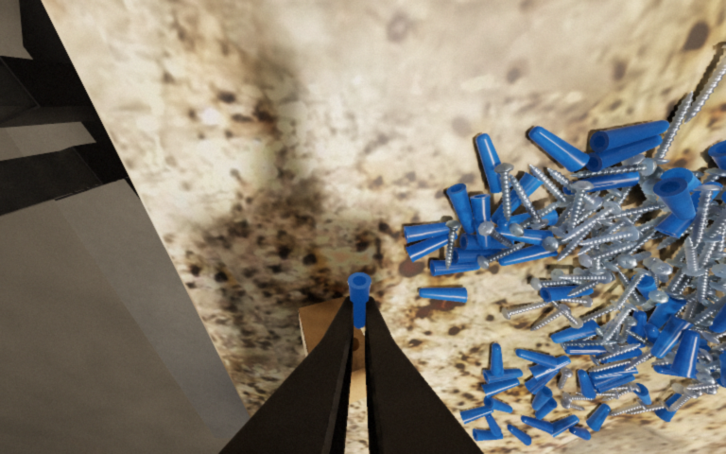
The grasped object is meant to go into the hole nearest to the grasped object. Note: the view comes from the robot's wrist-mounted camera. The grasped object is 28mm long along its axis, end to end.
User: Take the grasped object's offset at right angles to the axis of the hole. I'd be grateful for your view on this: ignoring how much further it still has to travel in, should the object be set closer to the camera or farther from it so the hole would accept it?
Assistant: farther
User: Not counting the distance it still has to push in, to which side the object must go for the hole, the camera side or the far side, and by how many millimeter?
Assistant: To the far side, 6.8 mm.
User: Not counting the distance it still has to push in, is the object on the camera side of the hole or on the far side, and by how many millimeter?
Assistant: On the camera side, 6.8 mm.
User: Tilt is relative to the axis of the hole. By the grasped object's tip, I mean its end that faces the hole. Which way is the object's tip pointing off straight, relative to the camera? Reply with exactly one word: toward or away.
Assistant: away
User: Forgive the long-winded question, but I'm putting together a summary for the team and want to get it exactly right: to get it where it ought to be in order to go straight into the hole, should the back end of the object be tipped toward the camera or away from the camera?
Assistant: Away
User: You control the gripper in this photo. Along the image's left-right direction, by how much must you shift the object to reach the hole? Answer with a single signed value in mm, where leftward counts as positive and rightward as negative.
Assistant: +3.6 mm
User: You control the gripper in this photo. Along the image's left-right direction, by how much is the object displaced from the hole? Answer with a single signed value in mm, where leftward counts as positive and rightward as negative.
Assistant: -3.6 mm
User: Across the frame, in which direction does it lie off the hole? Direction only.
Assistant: right
